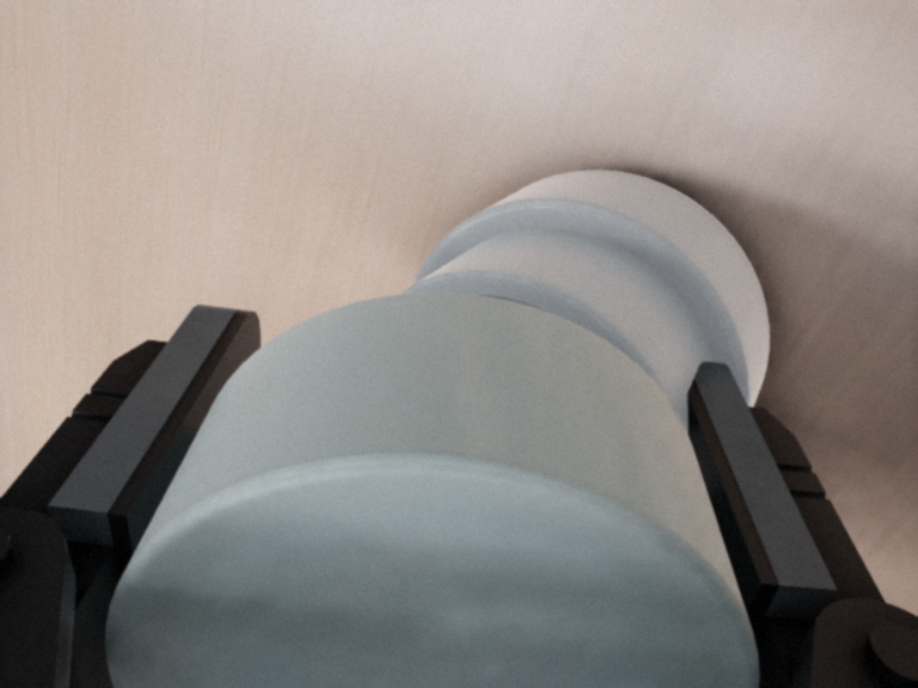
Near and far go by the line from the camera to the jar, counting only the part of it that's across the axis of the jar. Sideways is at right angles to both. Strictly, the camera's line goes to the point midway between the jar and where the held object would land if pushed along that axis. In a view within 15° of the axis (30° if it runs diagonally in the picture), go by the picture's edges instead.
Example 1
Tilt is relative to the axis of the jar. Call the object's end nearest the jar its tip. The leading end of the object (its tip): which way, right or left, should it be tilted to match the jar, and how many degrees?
Right, 25°
